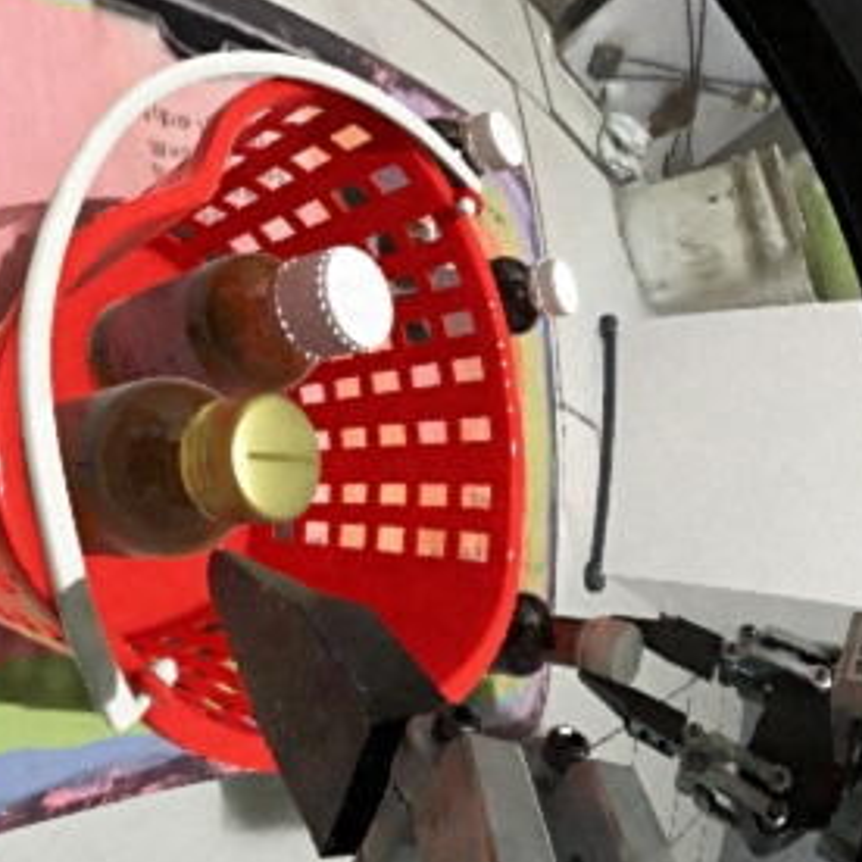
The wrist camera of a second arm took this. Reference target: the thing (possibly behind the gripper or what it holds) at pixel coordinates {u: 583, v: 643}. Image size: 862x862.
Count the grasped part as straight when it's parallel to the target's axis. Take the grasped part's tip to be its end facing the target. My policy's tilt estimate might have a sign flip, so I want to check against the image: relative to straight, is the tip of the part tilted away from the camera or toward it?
The tip is tilted away from the camera.

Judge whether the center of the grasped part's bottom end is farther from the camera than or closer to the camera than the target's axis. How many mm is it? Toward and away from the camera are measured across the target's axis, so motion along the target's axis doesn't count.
Unclear from this view: probably between 4.0 mm closer and 13.0 mm farther. I'd look again from closer, or from another side.
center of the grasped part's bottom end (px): (592, 649)
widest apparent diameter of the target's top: 52 px
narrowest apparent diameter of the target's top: 18 px
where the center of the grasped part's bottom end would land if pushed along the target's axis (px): (582, 647)
